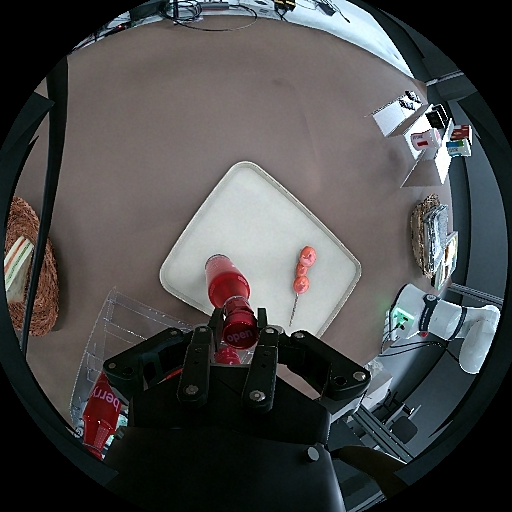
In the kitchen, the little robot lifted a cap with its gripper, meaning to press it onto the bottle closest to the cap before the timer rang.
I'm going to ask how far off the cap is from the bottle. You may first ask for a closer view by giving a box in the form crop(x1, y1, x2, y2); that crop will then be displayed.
crop(180, 280, 280, 380)
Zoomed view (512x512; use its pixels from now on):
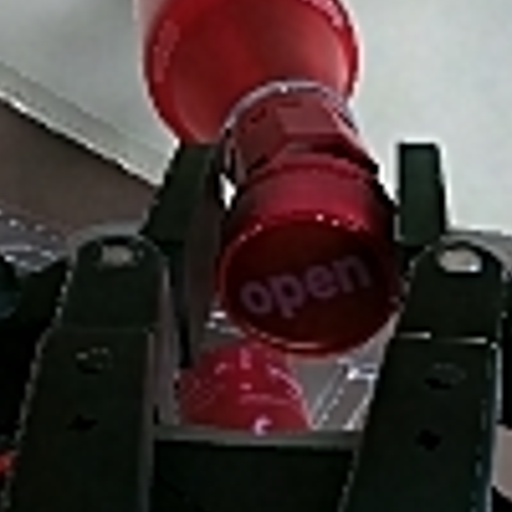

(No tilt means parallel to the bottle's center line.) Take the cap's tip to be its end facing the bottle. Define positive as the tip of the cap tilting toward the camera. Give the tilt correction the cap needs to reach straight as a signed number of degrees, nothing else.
6.3

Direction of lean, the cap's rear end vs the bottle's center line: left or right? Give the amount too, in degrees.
14.0° left

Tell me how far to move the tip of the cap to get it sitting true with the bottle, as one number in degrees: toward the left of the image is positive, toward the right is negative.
14.0°

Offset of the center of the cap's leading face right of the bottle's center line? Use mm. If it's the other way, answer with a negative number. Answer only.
-2.6

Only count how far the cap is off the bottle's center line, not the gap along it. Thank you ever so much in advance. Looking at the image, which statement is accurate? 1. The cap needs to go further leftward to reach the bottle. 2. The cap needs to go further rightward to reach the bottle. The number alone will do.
2

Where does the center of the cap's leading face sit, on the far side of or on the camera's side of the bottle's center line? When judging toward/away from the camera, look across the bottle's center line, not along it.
Far side

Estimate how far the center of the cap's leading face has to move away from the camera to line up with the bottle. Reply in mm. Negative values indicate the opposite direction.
-4.3
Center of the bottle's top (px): (311, 194)
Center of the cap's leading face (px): (312, 233)
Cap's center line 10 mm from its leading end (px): (309, 264)
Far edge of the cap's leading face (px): (342, 302)
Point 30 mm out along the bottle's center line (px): (358, 291)
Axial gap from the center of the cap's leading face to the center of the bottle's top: 4.3 mm
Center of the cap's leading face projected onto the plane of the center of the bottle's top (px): (306, 220)
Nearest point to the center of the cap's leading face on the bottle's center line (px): (317, 206)
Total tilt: 15.3°
